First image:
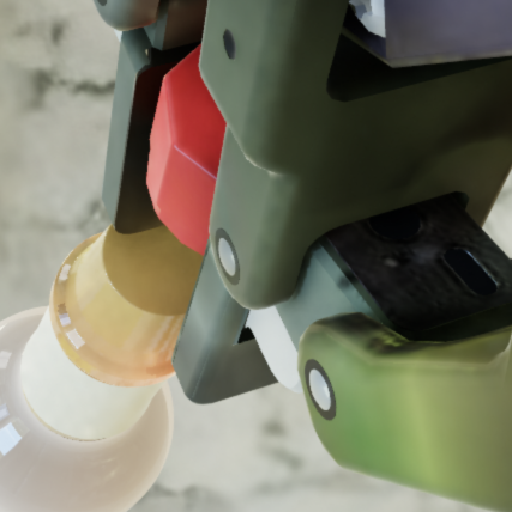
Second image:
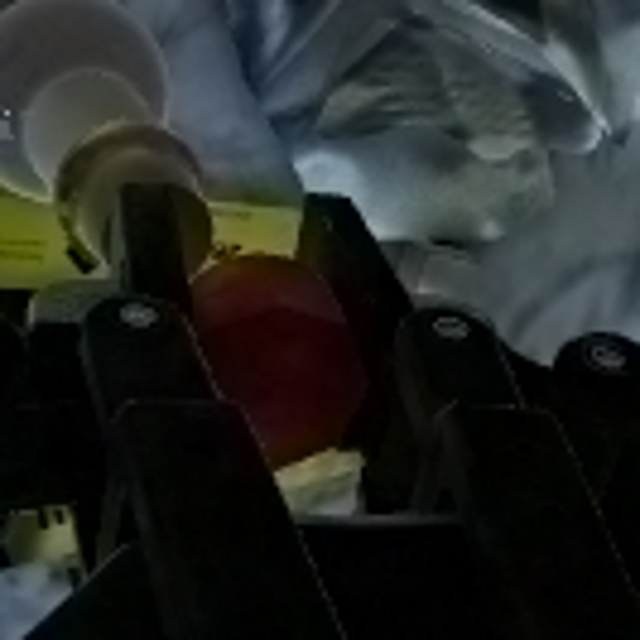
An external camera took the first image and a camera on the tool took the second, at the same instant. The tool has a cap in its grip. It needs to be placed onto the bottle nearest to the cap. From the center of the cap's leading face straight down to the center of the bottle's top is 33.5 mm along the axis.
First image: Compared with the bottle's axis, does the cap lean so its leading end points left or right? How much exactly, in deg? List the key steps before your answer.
Leading end at (242, 183)
10 mm back along its center line: (260, 135)
If it were straight, that would be at (269, 144)
The difference has a component of 8.4 px left
At about 8.4 px/mm, that's 8.4 / 8.4 = 1.0 mm
Its rear end leans asin(1.0 / 10) = 6° that way, so its leading end points right
Answer: Right, 6°
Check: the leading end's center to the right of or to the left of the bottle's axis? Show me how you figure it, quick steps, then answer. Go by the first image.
Leading end at (242, 183), bottle at (162, 258)
Gap along the axis ≈ 33.5 mm
Pushed straight on, it lands at (171, 286)
Its miss has a component of 9.6 px right
Scale that way ≈ 6.62 px/mm
Offset = 9.6 / 6.62 = 1.5 mm
Answer: Right
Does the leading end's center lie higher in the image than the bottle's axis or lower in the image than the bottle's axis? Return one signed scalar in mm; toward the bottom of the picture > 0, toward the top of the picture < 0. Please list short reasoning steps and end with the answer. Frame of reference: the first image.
Leading end at (242, 183), bottle at (162, 258)
Gap along the axis ≈ 33.5 mm
Pushed straight on, it lands at (171, 286)
Its miss has a component of 26.7 px toward the bottom of the picture
Scale that way ≈ 6.23 px/mm
Offset = 26.7 / 6.23 = 4.3 mm
Answer: 4.3
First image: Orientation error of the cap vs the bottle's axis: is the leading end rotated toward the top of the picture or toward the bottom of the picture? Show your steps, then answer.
Leading end at (242, 183)
10 mm back along its center line: (260, 135)
If it were straight, that would be at (269, 144)
The difference has a component of 8.4 px toward the top of the picture
At about 7.73 px/mm, that's 8.4 / 7.73 = 1.1 mm
Its rear end leans asin(1.1 / 10) = 6° that way, so its leading end points toward the bottom of the picture
Answer: Down
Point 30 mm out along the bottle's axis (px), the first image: (221, 164)
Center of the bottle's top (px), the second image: (158, 239)
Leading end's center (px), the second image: (253, 334)
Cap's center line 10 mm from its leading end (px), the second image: (267, 373)
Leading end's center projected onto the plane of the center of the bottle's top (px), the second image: (186, 240)
